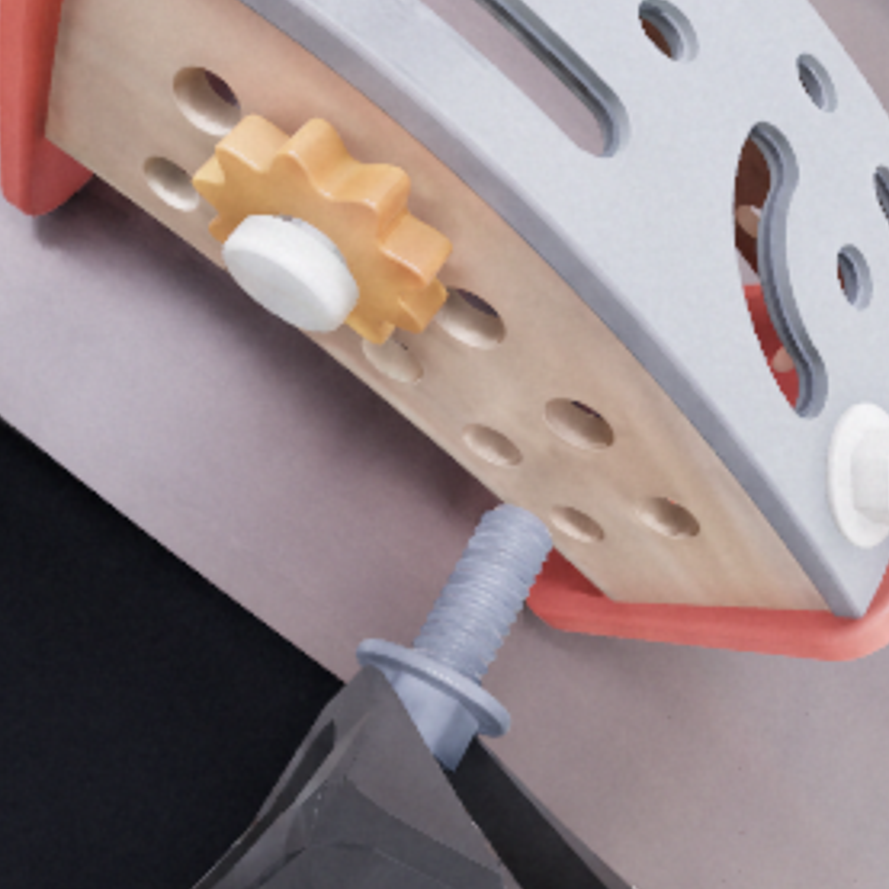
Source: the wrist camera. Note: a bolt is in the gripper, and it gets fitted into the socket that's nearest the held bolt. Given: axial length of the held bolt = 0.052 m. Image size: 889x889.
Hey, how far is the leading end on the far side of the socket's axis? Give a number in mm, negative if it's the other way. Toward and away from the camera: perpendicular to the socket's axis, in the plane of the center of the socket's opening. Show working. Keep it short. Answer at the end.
Leading end at (523, 525), socket at (578, 424)
Gap along the axis ≈ 27.6 mm
Pushed straight in, it lands at (576, 426)
Its miss has a component of 2.0 px away from the camera
Scale that way ≈ 2.33 px/mm
Offset = 2.0 / 2.33 = 0.9 mm
Answer: 0.9
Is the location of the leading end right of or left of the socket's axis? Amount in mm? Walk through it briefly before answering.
Leading end at (523, 525), socket at (578, 424)
Gap along the axis ≈ 27.6 mm
Pushed straight in, it lands at (576, 426)
Its miss has a component of 1.1 px left
Scale that way ≈ 4.48 px/mm
Offset = 1.1 / 4.48 = 0.2 mm
Answer: Left, 0.2 mm
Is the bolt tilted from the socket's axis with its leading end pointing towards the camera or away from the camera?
Away
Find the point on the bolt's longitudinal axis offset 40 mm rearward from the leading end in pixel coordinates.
(434, 691)
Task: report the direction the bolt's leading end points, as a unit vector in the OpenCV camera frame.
[0.48, -0.82, 0.30]
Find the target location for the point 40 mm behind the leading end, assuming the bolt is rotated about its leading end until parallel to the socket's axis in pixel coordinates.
(430, 691)
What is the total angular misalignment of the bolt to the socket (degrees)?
4°
